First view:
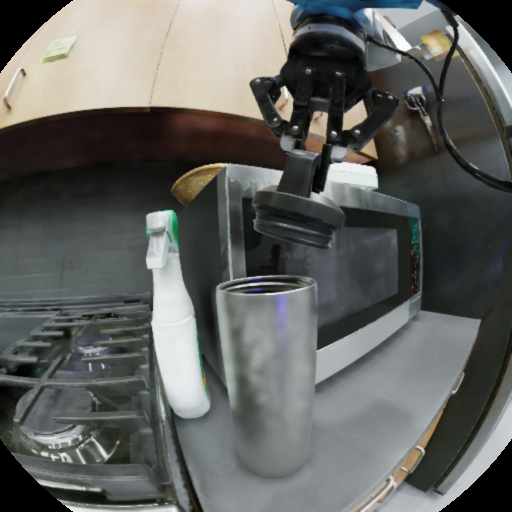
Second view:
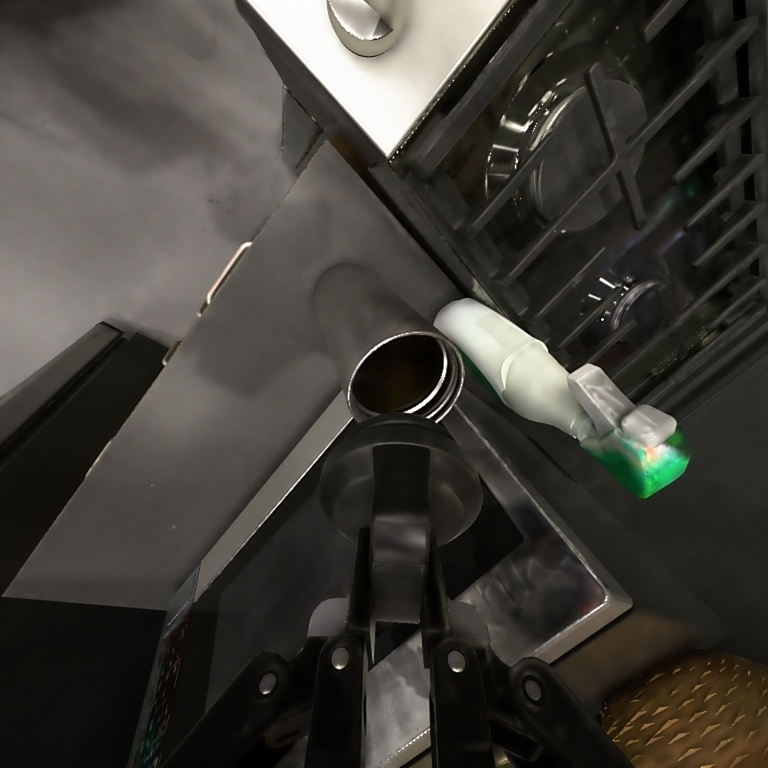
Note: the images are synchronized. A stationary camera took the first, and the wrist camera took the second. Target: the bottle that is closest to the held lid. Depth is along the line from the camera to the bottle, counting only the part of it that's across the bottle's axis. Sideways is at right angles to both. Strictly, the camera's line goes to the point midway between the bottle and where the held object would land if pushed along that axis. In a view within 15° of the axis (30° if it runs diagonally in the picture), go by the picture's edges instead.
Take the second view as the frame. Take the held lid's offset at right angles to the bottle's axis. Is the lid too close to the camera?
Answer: No.

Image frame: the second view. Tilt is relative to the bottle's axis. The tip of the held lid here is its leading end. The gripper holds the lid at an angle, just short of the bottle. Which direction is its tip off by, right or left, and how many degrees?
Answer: Right, 18 degrees

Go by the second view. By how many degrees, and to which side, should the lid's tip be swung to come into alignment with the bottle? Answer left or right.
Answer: 18 degrees, left

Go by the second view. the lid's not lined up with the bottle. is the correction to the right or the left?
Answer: to the right
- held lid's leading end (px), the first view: (290, 240)
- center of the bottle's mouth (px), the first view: (266, 283)
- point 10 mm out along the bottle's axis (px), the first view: (265, 269)
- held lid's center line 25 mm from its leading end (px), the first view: (298, 210)
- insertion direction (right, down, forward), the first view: [0.06, 1.00, 0.04]
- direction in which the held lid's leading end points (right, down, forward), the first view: [-0.25, 0.96, 0.15]
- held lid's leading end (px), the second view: (399, 457)
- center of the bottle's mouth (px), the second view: (408, 389)
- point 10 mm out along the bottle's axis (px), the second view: (414, 398)
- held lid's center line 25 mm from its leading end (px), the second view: (398, 495)
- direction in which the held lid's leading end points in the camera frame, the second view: [0.05, -0.52, 0.85]
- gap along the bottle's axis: 31.0 mm
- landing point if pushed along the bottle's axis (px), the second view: (382, 422)
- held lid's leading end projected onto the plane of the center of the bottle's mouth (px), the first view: (292, 278)
